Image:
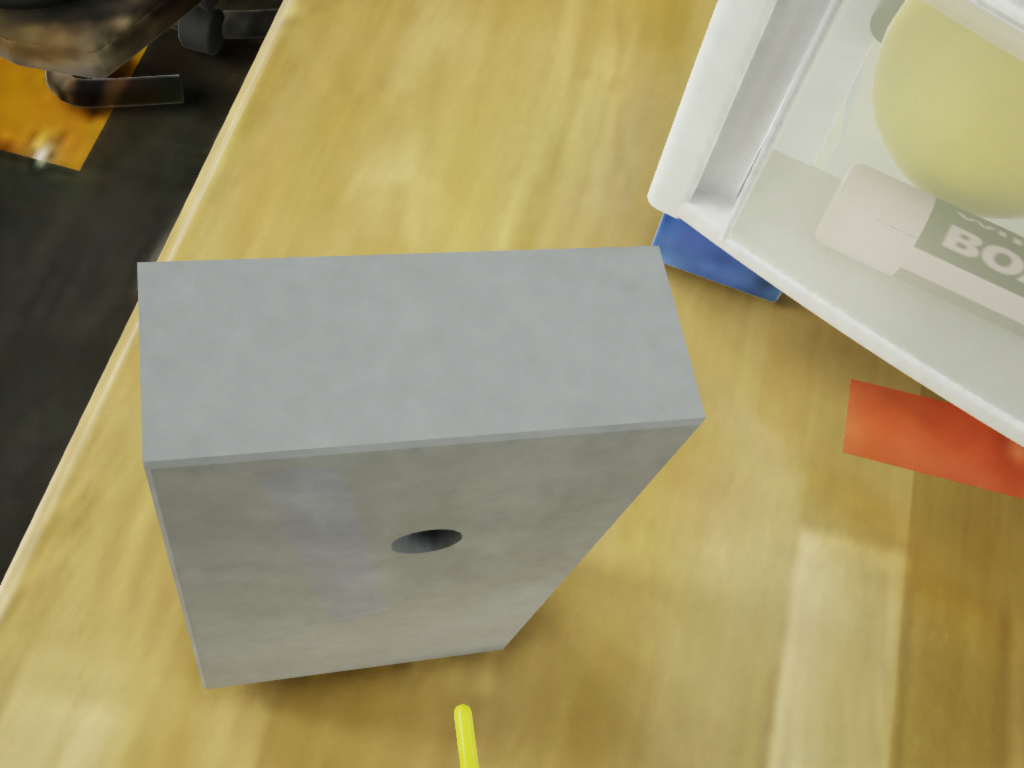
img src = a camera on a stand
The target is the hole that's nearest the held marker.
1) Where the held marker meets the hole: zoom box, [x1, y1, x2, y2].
[240, 378, 630, 768]
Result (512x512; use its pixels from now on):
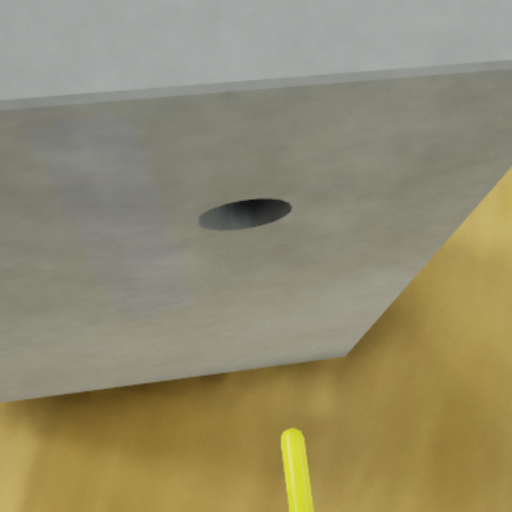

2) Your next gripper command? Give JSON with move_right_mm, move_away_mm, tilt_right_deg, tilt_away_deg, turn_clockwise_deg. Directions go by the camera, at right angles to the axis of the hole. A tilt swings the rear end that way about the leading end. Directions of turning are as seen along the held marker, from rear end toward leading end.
{"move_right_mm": -1.6, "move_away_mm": -4.2, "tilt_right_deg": 1, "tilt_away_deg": -7, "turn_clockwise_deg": 0}
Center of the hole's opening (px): (244, 215)
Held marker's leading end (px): (290, 428)
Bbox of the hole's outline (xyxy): [196, 198, 292, 230]
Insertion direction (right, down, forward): [-0.17, -0.89, 0.42]
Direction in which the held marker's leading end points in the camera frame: [-0.15, -0.94, 0.31]
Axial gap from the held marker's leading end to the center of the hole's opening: 2.28 cm
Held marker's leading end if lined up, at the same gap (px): (274, 424)
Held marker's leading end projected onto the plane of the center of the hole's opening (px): (260, 223)
